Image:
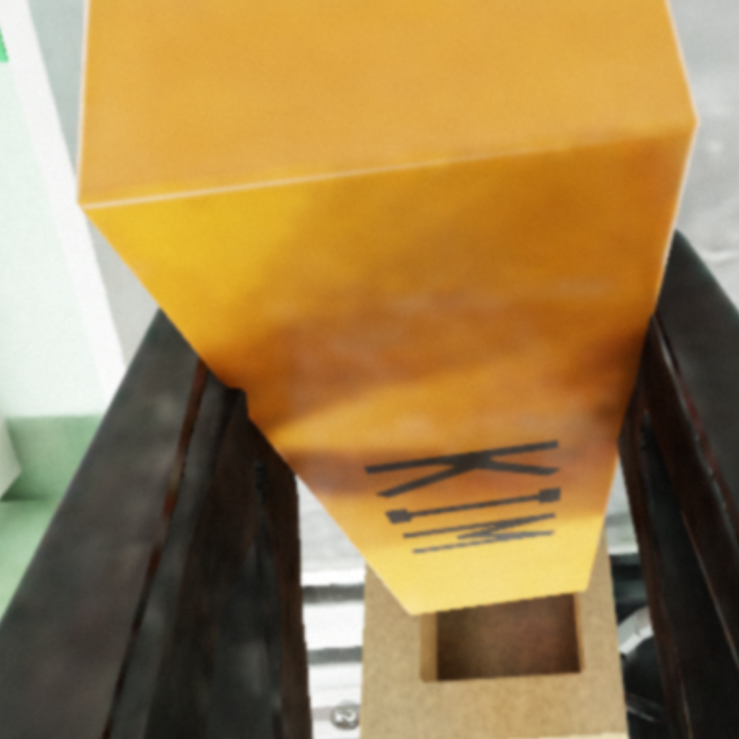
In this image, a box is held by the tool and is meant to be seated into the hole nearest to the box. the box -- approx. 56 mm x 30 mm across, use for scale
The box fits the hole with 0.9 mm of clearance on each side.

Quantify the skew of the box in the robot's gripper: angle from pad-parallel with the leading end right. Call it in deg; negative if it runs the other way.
0

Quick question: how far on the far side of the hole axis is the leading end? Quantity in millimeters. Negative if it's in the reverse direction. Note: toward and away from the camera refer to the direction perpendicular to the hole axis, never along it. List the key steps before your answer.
Leading end at [478, 442], hole at [496, 537]
Gap along the axis ≈ 38.6 mm
Pushed straight in, it lands at [492, 531]
Its miss has a component of 7.0 px farther from the camera
Scale that way ≈ 4.45 px/mm
Offset = 7.0 / 4.45 = 1.6 mm
Final answer: 1.6

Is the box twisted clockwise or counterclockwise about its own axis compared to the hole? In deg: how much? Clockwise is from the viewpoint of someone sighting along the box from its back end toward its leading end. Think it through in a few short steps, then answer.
Across its leading end, its midline runs from [392, 454] to [563, 430]
Matched to the hole, that would run from [392, 447] to [563, 437]
So it's rolled about 4° counterclockwise
Final answer: 4° counterclockwise

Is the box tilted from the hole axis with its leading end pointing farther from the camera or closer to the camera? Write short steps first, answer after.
Leading end at [478, 442]
50 mm back along its center line: [453, 312]
If it were straight, that would be at [447, 258]
The difference has a component of 51.3 px closer to the camera
At about 6.16 px/mm, that's 51.3 / 6.16 = 8.3 mm
Its back end leans asin(8.3 / 50) = 10° that way, so its leading end points farther from the camera
Final answer: farther

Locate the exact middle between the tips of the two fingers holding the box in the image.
[439, 310]

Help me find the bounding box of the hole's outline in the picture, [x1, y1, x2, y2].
[419, 412, 585, 683]

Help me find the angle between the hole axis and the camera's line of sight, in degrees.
23

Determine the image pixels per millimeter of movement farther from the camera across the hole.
4.5

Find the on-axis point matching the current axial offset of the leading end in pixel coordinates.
[482, 449]

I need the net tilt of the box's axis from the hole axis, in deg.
10
